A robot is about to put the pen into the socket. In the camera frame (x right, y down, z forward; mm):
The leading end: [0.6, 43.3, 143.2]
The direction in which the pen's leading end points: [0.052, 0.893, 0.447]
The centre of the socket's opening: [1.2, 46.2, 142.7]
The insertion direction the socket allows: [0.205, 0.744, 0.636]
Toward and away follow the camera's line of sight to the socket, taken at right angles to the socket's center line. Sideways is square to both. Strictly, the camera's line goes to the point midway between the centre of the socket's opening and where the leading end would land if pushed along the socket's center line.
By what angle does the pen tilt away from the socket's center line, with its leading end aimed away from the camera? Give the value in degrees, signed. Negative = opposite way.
-11
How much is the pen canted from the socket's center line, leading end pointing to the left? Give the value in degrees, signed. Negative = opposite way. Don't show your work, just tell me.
12
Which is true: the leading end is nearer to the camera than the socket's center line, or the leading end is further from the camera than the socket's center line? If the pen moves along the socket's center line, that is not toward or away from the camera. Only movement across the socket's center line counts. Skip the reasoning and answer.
further
